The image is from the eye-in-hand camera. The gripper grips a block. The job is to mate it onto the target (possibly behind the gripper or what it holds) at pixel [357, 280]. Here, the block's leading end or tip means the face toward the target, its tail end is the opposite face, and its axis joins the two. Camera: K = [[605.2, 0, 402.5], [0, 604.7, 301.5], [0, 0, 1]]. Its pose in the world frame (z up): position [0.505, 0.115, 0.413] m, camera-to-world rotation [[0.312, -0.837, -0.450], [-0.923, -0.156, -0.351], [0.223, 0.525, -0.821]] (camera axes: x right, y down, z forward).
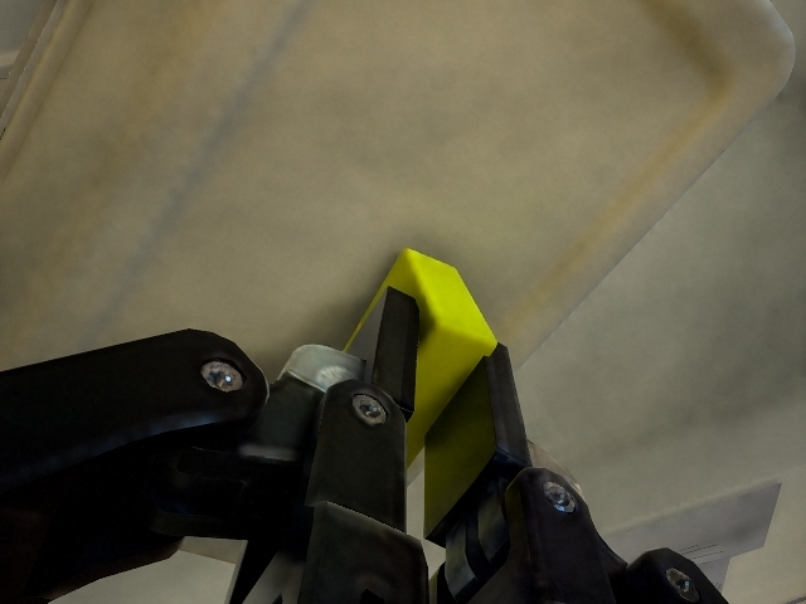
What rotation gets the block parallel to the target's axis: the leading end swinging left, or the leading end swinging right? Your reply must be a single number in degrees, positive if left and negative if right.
+1

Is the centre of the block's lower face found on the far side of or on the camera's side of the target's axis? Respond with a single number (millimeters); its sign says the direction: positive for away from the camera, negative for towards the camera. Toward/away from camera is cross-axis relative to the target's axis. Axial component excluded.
+18.8

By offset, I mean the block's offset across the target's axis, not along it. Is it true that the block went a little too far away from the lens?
Yes

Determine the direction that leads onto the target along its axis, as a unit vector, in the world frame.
[0.00, 0.00, -1.00]

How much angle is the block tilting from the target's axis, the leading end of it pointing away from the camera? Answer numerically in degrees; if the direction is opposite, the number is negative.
0

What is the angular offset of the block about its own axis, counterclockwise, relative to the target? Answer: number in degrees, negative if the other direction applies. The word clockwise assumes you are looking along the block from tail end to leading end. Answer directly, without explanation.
+9

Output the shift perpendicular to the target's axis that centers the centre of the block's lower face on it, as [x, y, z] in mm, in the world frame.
[17.4, 7.4, 0.0]
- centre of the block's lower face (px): [368, 356]
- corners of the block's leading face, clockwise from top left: [403, 244], [457, 266], [340, 447], [290, 435]
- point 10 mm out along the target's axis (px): [364, 304]
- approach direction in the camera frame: [-0.22, -0.53, 0.82]
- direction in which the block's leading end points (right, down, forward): [-0.21, -0.54, 0.82]
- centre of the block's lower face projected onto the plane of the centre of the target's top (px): [366, 347]
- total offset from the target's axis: 18.9 mm
